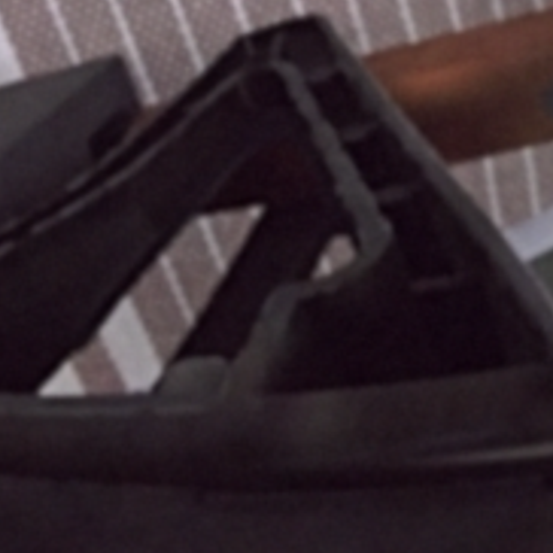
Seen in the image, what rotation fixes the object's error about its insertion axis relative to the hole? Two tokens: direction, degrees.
clockwise 12

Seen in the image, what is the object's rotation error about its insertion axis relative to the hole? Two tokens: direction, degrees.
anticlockwise 12

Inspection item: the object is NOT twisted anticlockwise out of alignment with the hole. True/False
False

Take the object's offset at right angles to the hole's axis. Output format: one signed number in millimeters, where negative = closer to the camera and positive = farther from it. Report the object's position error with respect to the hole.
1.7
